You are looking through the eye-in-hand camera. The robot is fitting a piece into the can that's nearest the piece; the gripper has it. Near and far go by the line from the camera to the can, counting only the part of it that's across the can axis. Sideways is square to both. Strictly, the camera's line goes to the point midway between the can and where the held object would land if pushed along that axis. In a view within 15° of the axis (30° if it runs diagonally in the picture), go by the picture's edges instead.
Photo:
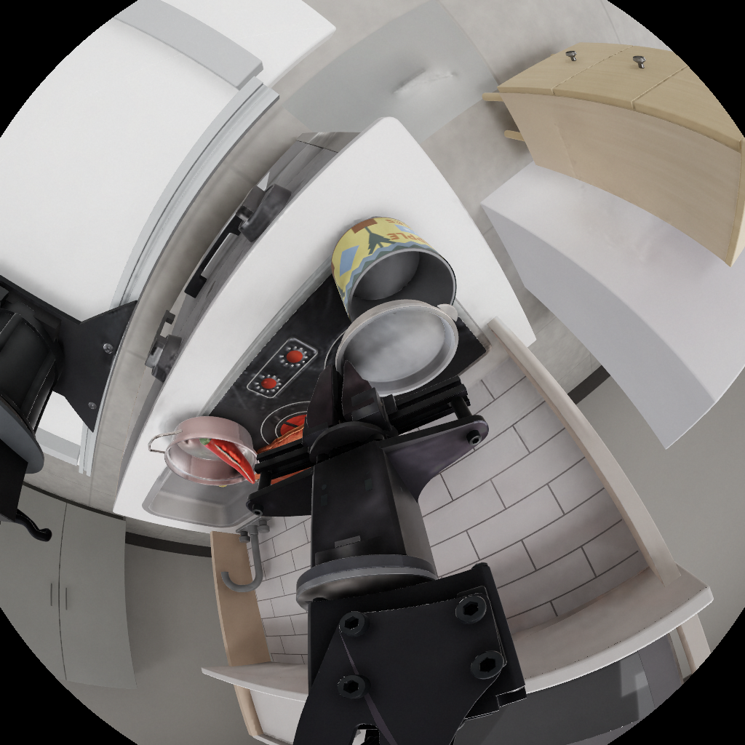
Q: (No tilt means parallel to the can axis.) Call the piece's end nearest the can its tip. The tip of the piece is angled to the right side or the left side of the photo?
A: It is angled to the right side.
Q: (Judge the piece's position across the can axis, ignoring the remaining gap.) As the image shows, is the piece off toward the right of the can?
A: No
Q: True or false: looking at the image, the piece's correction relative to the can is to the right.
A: True
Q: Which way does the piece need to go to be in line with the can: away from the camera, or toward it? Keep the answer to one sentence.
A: It needs to go toward the camera.
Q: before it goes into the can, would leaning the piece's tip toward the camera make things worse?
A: yes
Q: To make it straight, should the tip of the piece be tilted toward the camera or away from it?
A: The tip should be tilted 2° away from the camera.
